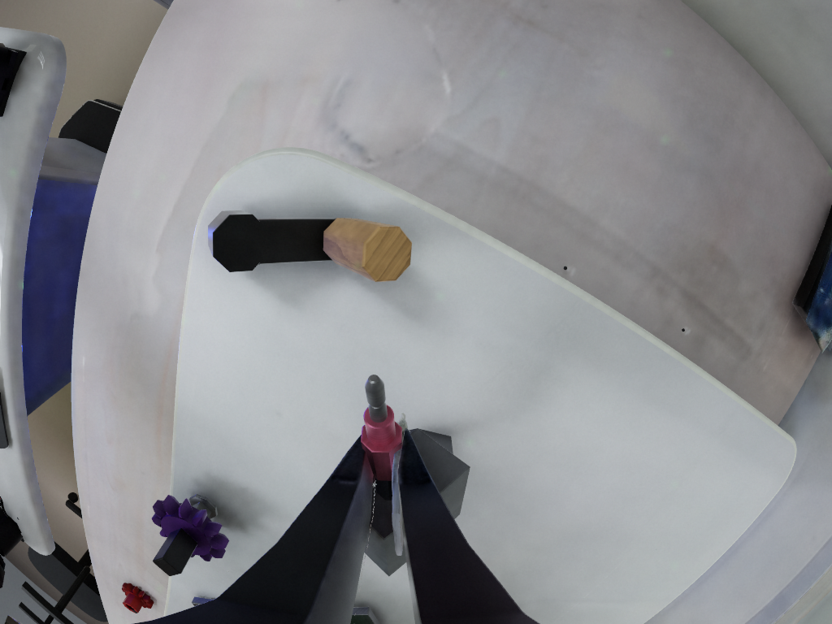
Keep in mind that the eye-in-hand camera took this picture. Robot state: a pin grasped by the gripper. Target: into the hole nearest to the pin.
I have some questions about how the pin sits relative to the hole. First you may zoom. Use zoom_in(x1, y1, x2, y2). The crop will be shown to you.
zoom_in(280, 350, 480, 550)
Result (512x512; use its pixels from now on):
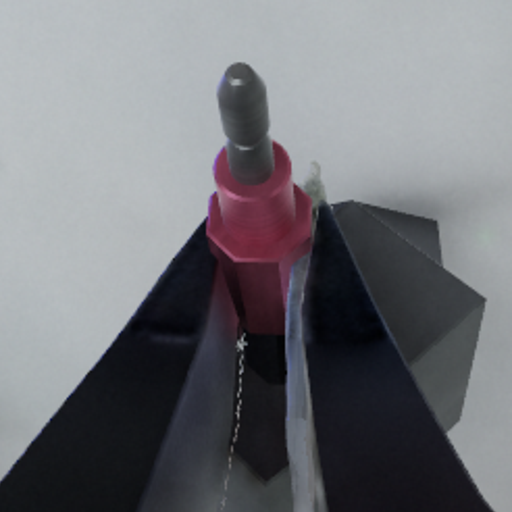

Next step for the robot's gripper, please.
Swing the pin's back end 11° away from the viewer, pivoting on its leading end. Shift the pin 2.2 mm to the right and 2.5 mm toward the viewer. Then slide it straight in.
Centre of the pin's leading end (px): (270, 294)
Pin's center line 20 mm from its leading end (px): (258, 212)
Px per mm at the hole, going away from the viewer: 7.1
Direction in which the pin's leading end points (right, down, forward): [0.00, 0.72, 0.70]
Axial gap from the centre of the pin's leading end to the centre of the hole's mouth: 6.0 mm
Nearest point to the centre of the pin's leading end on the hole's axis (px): (291, 311)
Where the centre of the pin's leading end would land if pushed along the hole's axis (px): (273, 323)
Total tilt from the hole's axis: 11°
